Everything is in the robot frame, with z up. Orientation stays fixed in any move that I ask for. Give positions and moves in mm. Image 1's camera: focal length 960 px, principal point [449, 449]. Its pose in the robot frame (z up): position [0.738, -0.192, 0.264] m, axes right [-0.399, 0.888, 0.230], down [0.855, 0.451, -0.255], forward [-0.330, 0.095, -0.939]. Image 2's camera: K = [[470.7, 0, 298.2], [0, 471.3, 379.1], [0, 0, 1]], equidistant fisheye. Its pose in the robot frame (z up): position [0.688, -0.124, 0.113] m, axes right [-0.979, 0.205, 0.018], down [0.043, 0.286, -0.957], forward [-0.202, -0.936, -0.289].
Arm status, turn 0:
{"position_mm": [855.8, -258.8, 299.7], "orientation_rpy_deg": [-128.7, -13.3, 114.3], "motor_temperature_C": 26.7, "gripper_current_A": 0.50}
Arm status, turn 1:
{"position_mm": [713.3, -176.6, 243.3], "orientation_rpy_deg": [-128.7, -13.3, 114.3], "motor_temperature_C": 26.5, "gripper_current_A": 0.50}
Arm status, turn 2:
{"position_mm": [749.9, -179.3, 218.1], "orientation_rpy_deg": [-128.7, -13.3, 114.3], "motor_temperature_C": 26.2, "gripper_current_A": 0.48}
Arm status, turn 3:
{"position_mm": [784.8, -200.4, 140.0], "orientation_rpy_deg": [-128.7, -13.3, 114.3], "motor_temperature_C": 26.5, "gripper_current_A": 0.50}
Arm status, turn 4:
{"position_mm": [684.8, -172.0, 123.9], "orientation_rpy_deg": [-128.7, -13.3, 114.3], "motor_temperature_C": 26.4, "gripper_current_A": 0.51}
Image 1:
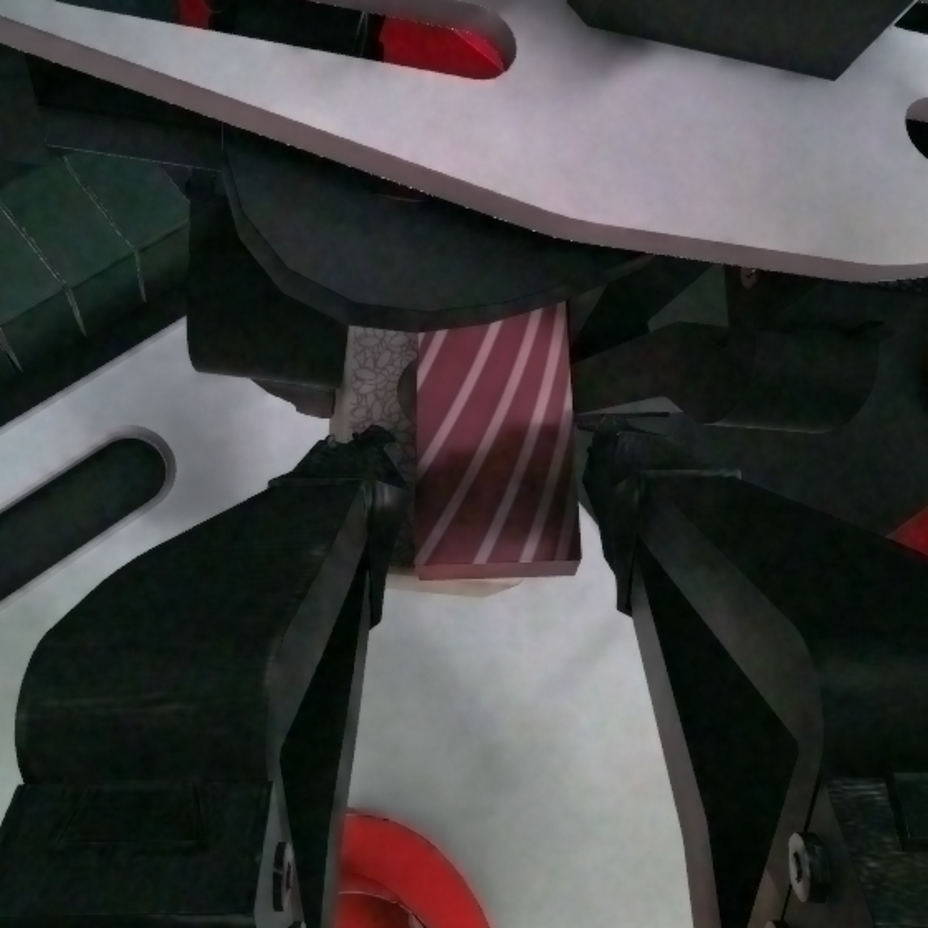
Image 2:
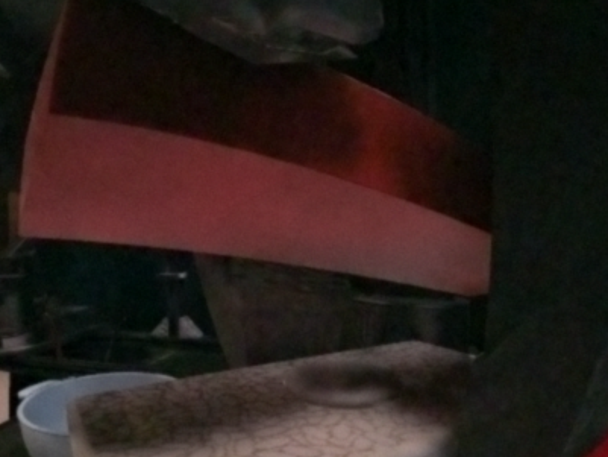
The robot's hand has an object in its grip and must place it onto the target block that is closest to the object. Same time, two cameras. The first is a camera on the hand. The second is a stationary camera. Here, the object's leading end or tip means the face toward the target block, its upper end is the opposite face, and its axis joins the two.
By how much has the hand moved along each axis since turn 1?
[-28.5, 4.6, -119.4]
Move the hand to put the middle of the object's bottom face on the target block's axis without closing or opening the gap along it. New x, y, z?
[685.9, -177.6, 123.9]
